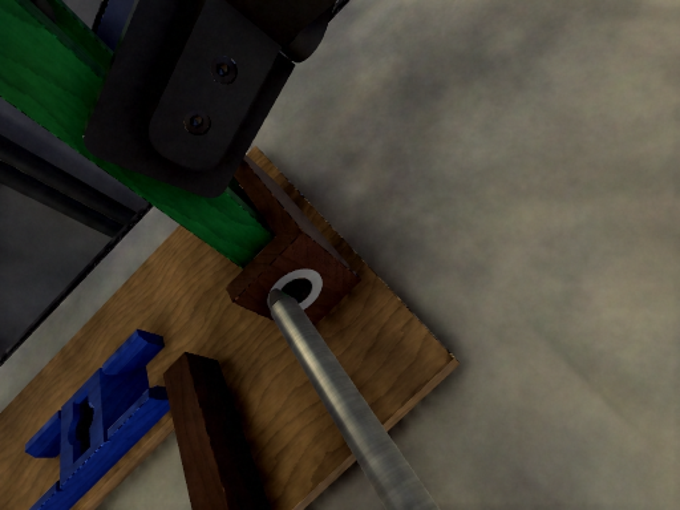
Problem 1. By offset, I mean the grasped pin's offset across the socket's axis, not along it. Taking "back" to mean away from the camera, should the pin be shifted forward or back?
back

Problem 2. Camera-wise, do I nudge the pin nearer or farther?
farther

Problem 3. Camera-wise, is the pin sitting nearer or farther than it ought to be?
nearer

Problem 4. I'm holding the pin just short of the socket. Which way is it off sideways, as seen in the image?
Left.

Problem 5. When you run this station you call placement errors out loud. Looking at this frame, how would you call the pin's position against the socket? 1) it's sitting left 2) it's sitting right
1

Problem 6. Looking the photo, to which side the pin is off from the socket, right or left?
Left
